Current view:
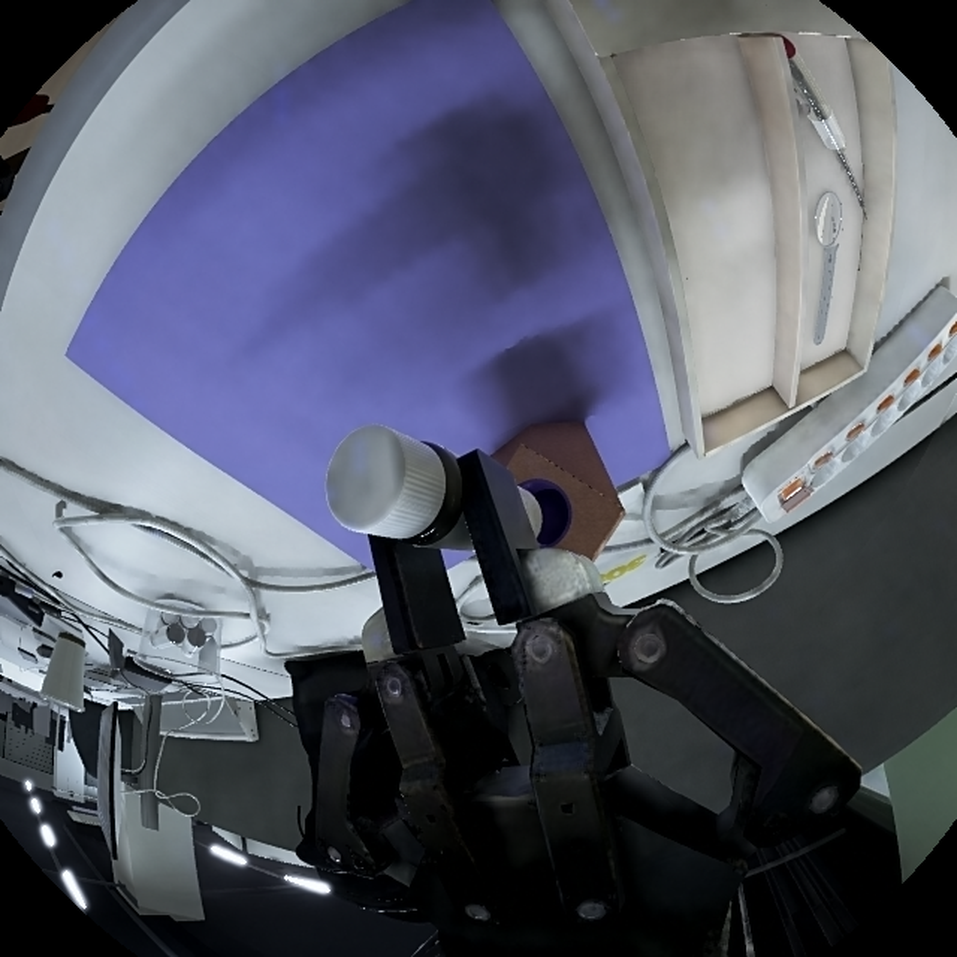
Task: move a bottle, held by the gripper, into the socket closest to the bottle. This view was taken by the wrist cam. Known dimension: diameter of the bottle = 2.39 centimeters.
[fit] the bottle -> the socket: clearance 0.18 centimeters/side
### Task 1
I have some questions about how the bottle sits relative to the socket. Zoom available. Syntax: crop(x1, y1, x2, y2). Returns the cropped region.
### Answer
crop(280, 420, 600, 740)
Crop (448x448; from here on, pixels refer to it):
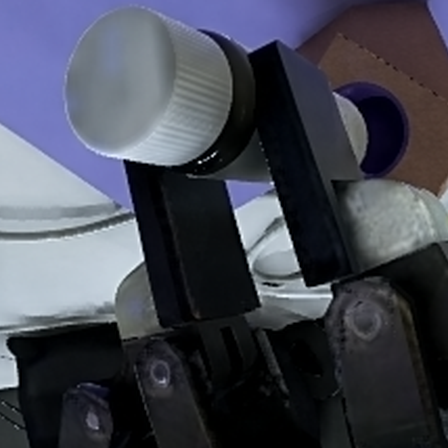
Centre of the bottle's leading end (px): (325, 140)
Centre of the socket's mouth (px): (359, 132)
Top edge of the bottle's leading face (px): (326, 95)
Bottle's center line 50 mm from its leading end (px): (221, 110)
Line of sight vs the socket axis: 13°
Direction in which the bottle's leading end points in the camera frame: [0.44, 0.20, 0.88]
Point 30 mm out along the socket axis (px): (332, 127)
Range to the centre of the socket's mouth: 17.1 cm
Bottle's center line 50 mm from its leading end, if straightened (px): (241, 132)
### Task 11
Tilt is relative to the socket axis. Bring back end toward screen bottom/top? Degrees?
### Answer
Toward screen bottom, 5°
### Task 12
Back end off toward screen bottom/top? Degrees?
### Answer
Toward screen top, 5°
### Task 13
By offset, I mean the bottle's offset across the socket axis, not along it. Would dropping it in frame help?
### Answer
No
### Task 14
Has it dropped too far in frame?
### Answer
Yes
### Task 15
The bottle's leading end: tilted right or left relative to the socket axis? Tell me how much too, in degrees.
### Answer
Right, 5°
